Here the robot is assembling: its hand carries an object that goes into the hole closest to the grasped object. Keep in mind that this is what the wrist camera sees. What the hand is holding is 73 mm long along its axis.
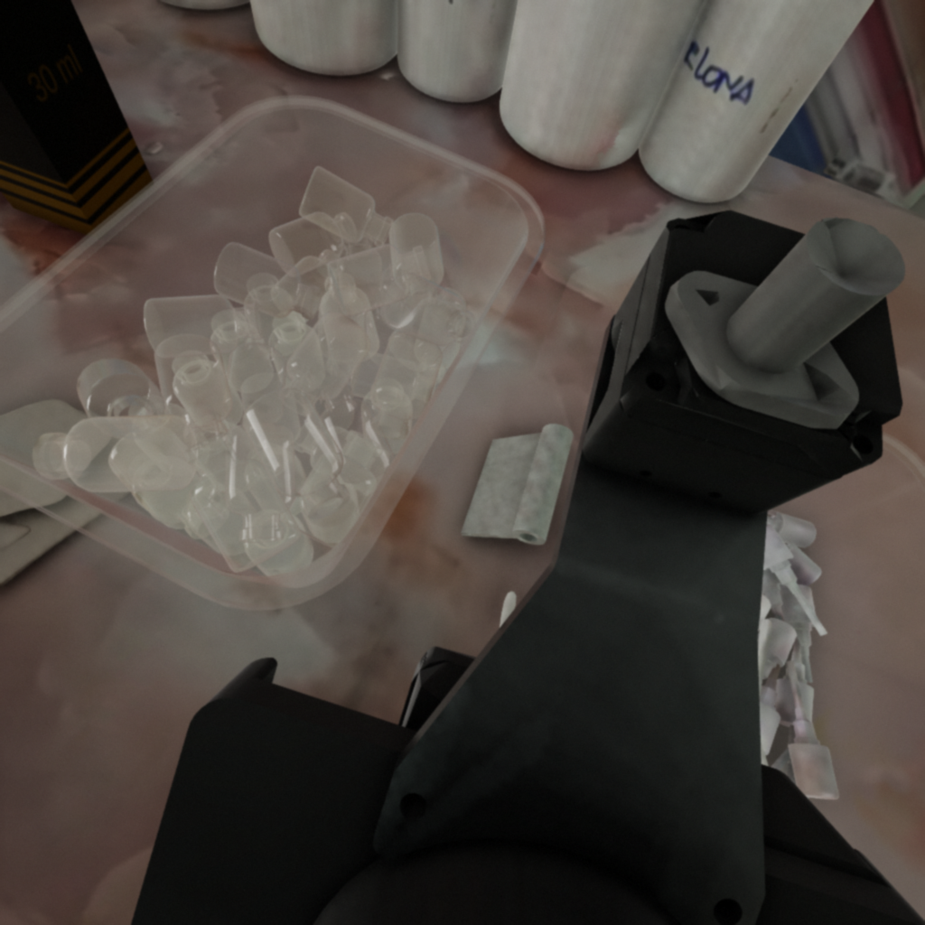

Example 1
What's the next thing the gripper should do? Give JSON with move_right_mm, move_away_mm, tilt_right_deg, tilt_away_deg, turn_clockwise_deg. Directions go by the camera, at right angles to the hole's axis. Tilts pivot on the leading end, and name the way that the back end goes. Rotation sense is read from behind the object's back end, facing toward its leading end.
{"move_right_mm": 0.3, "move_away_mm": 0.1, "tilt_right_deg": -2, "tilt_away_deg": -1, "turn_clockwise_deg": 0}
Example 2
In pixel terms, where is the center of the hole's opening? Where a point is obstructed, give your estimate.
(528, 537)
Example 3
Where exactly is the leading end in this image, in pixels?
(512, 591)
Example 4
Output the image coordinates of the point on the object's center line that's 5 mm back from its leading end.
(509, 605)
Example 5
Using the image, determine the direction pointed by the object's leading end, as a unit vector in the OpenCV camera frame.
[0.28, -0.86, 0.42]
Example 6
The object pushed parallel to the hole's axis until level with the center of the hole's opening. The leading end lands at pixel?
(527, 537)
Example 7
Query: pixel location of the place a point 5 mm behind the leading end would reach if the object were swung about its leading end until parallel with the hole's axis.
(508, 605)
